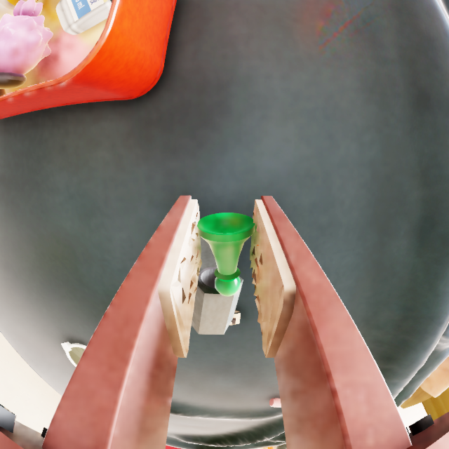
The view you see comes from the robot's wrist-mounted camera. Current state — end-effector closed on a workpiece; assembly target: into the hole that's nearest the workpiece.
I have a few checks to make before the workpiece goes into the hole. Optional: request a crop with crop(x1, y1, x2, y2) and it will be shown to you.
crop(180, 190, 320, 330)
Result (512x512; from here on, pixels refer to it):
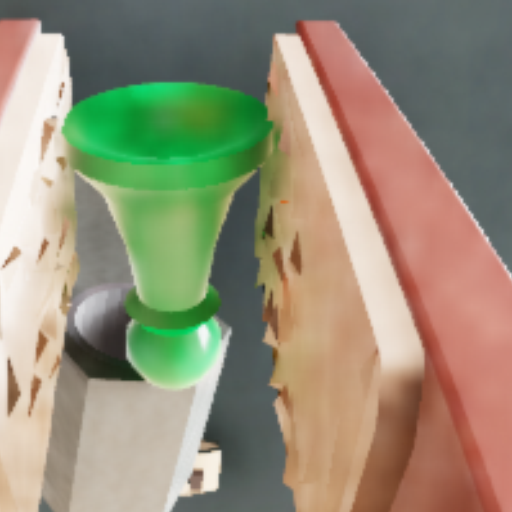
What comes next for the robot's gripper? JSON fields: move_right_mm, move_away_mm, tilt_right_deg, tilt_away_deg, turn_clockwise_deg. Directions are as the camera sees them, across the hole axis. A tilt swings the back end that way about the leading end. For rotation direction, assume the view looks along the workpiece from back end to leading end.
{"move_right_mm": -4.9, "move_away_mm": 7.0, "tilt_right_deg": 11, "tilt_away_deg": 0, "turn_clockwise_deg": 0}
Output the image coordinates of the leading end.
(174, 376)
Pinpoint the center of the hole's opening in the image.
(134, 323)
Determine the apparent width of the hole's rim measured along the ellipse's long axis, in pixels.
119
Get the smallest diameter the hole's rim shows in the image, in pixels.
72
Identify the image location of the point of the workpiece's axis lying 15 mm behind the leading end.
(170, 241)
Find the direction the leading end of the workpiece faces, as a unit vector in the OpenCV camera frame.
[0.03, 0.92, 0.39]
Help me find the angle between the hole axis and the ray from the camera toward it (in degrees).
52.4
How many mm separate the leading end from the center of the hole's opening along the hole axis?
0.1 mm
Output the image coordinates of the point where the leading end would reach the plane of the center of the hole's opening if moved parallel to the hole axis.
(174, 376)
